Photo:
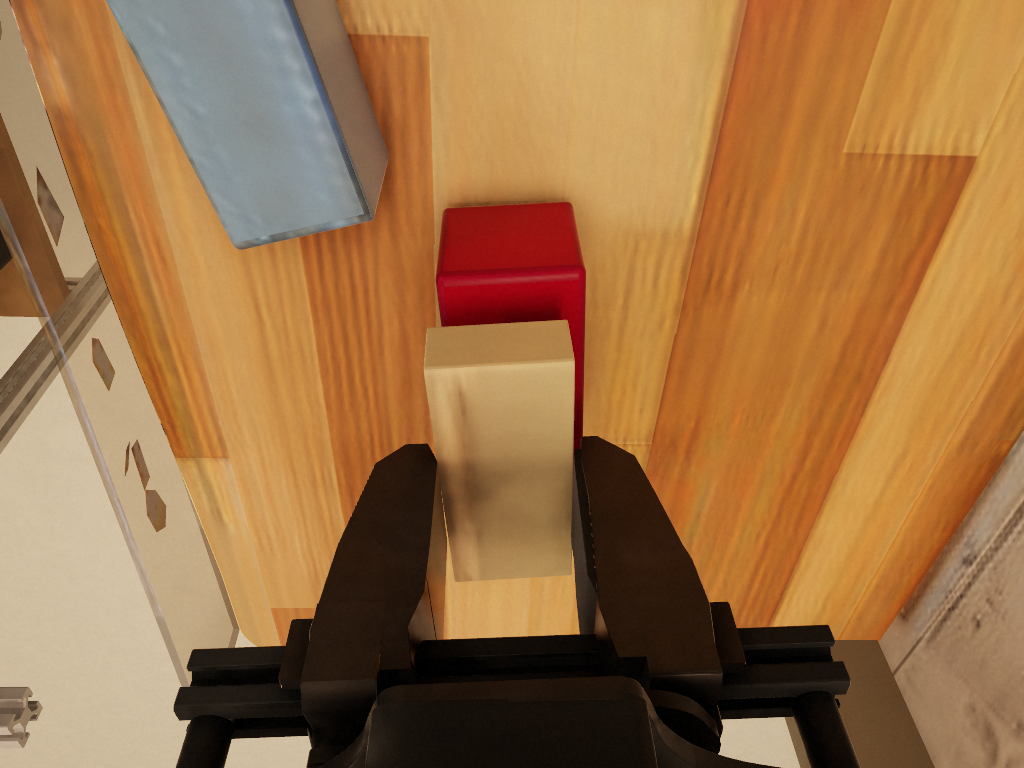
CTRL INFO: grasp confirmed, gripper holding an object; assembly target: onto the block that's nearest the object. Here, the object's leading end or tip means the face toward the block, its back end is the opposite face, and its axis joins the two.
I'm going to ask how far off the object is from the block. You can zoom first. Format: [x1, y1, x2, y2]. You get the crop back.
[220, 110, 740, 630]
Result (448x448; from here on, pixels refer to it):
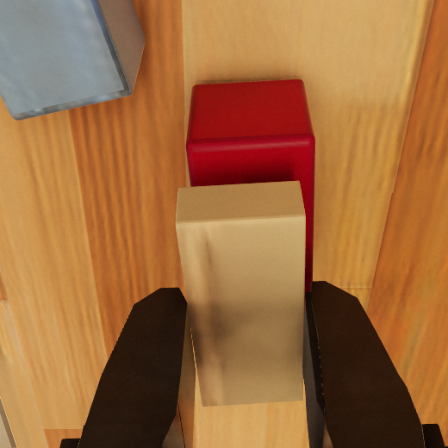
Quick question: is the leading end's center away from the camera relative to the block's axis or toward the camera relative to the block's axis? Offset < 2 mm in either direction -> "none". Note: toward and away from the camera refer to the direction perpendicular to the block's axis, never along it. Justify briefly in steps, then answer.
Leading end at (245, 285), block at (255, 247)
Gap along the axis ≈ 10.6 mm
Pushed straight on, it lands at (244, 256)
Its miss has a component of 8.8 px away from the camera
Scale that way ≈ 3.06 px/mm
Offset = 8.8 / 3.06 = 2.9 mm
Answer: away
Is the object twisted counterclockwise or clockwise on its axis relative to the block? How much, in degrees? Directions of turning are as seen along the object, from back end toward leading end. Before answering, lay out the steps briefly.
Across its leading end, its midline runs from (192, 288) to (298, 282)
Matched to the block, that would run from (192, 288) to (298, 282)
So it's rolled about 0°
Answer: 0°
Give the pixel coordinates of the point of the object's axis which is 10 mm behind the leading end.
(247, 316)
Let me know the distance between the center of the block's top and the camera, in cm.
16.0 cm
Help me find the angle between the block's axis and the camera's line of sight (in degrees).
40
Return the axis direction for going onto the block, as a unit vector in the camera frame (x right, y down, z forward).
[-0.02, -0.63, 0.78]
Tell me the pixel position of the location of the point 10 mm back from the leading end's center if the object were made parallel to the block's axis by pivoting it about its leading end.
(246, 316)
